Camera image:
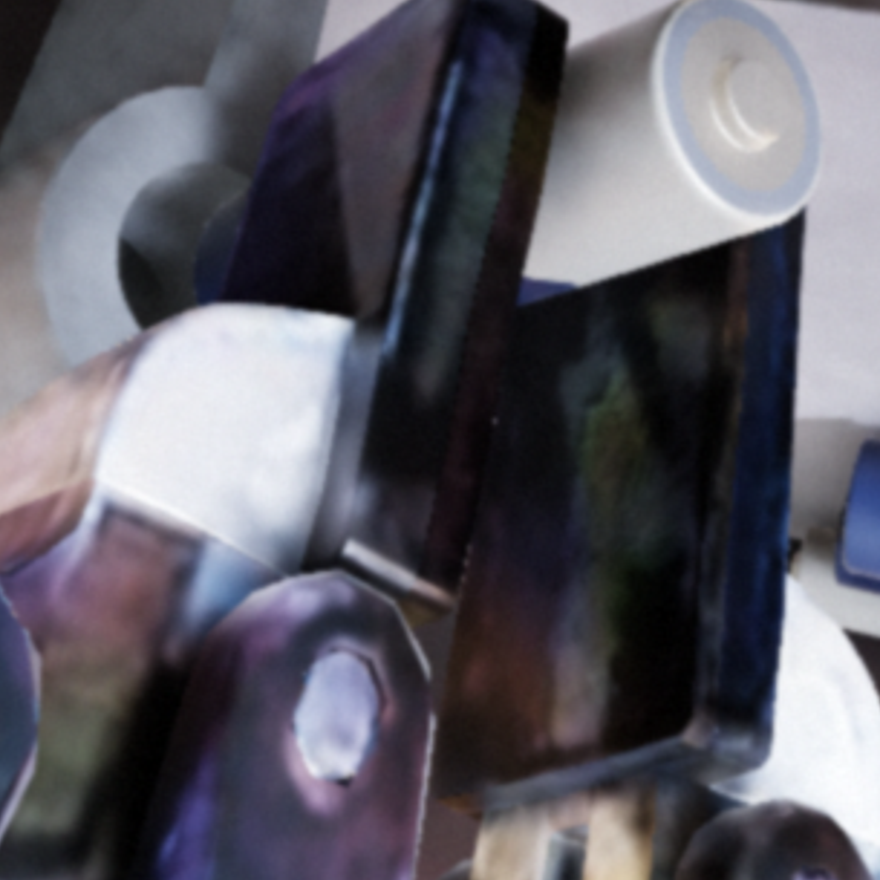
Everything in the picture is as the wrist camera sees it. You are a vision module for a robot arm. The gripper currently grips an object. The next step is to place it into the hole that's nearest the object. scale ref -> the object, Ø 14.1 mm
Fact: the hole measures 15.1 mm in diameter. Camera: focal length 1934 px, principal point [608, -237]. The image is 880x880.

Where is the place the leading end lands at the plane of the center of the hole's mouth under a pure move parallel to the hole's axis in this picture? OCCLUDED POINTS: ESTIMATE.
[266, 284]

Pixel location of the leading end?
[272, 281]

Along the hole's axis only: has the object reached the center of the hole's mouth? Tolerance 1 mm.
yes

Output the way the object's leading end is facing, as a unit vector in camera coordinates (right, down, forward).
[-0.67, 0.38, 0.64]

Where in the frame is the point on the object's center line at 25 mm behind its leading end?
[483, 202]

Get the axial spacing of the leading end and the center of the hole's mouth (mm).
1

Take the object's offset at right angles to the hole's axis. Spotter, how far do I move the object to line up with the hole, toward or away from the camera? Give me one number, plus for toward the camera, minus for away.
+4 mm

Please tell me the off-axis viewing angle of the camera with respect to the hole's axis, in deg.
34

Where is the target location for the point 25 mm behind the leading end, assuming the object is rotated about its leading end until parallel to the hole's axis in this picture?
[479, 193]

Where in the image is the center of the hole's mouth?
[209, 263]

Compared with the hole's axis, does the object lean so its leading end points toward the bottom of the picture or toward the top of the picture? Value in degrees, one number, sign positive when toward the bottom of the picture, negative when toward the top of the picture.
-1
